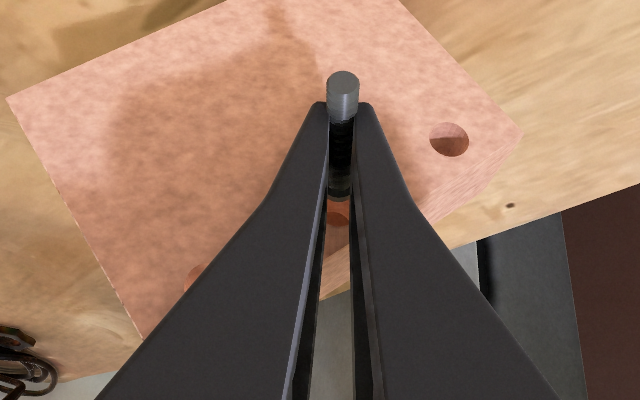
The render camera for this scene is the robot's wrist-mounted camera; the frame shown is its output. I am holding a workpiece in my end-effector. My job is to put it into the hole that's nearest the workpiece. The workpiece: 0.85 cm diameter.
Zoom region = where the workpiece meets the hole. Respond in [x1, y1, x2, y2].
[240, 110, 410, 280]
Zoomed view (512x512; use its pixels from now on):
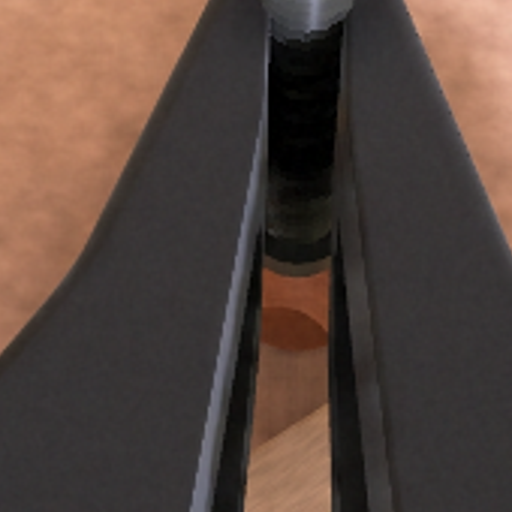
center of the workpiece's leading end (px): (297, 237)
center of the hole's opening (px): (295, 290)
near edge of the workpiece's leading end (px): (285, 284)
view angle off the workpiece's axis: 27 degrees
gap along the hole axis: 2 mm
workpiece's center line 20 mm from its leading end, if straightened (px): (328, 103)
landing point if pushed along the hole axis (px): (294, 250)
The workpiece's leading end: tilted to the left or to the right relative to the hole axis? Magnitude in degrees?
5 degrees right
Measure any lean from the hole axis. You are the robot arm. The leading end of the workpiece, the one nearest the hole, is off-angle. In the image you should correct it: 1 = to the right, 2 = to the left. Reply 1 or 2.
2
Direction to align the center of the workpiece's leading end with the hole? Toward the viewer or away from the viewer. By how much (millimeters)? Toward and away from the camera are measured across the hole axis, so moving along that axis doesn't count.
3 mm toward
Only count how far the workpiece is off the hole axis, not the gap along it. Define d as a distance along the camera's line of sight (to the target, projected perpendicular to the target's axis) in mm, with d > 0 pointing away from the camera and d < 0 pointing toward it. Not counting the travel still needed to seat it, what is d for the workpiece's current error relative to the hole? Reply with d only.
3
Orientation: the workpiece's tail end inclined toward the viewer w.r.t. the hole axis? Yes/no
yes
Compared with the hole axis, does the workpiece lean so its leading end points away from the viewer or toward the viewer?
away
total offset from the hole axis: 4 mm
